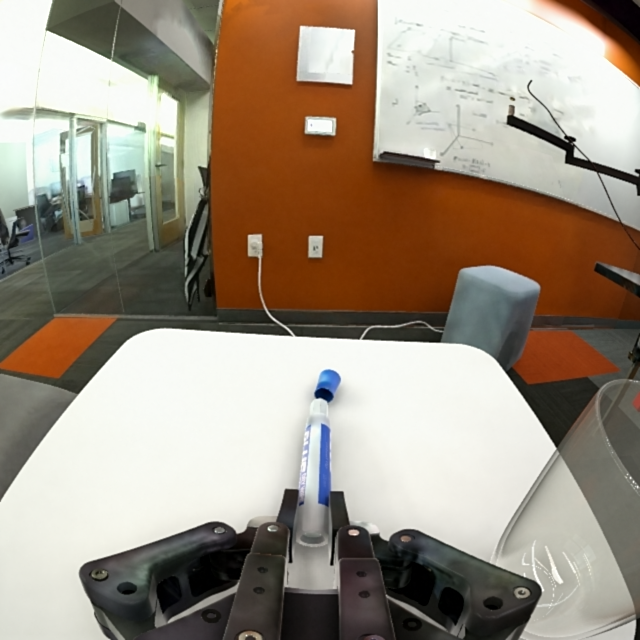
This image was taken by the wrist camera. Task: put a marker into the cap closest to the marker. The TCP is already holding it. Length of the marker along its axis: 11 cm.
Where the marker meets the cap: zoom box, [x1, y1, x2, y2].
[270, 370, 370, 470]
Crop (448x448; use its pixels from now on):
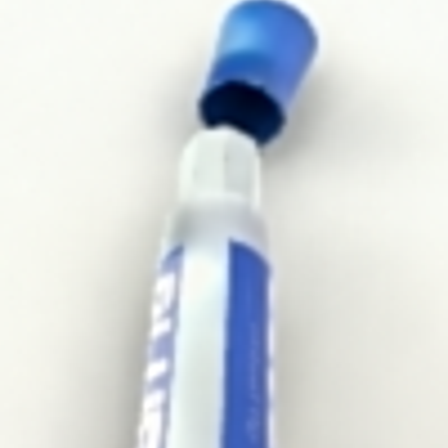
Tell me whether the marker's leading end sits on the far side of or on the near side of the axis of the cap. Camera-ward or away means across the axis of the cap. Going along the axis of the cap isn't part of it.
near side
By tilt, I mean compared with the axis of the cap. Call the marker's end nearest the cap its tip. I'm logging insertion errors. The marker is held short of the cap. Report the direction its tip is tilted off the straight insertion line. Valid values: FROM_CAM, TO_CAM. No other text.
FROM_CAM
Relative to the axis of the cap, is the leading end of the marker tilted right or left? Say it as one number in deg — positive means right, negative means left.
-10.3
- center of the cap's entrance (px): (241, 113)
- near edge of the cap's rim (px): (252, 83)
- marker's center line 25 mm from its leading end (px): (216, 256)
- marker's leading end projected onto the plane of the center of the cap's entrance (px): (244, 96)
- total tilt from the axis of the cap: 12.6°
